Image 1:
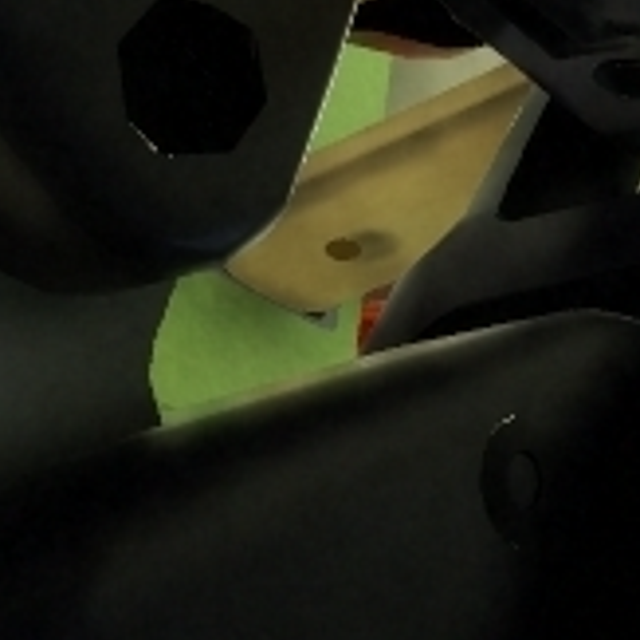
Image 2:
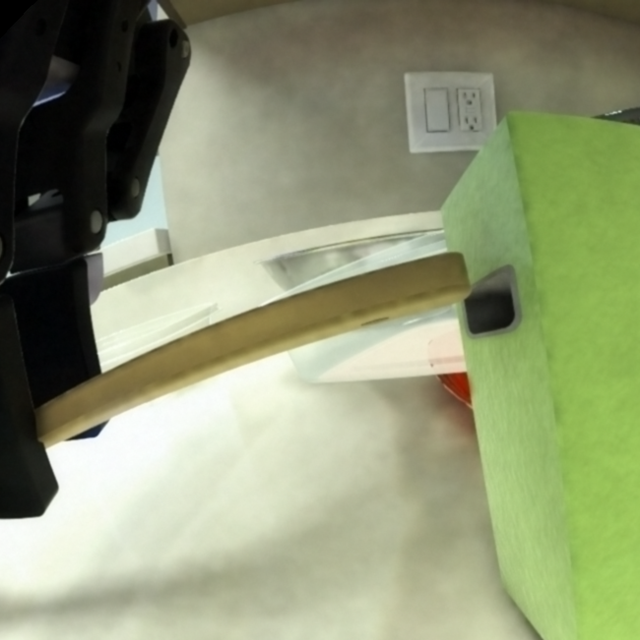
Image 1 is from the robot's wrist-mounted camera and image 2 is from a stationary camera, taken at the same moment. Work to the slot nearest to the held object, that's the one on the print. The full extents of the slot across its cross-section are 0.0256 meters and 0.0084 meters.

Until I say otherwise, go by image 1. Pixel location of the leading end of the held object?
(251, 266)
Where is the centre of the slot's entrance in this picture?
(259, 261)
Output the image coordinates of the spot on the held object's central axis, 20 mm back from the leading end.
(369, 212)
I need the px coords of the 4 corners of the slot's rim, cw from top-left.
(192, 194), (330, 273), (323, 324), (179, 247)
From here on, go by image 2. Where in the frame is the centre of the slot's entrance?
(485, 307)
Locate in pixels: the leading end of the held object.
(462, 279)
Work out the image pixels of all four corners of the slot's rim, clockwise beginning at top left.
(463, 294), (507, 268), (516, 325), (469, 336)
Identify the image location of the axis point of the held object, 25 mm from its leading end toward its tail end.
(307, 318)
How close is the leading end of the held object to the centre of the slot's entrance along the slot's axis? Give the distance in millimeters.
4.4 mm
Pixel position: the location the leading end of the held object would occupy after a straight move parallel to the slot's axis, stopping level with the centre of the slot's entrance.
(489, 276)
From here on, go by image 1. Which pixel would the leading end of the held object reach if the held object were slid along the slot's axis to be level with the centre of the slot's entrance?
(229, 277)
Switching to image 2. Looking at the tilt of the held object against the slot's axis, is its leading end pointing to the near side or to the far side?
Near side
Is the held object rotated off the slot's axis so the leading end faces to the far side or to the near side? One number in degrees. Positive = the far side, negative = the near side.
-6
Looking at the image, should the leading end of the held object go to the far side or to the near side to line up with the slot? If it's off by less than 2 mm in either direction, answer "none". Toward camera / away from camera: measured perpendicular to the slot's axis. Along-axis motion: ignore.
Far side
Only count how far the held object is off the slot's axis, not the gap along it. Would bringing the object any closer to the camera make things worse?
Yes
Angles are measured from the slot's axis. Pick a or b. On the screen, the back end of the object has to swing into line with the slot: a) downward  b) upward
b
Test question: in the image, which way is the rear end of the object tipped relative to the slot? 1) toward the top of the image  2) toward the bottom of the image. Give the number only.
2
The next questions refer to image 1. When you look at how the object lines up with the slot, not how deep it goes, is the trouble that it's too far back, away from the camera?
No
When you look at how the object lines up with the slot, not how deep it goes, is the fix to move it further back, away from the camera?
Yes
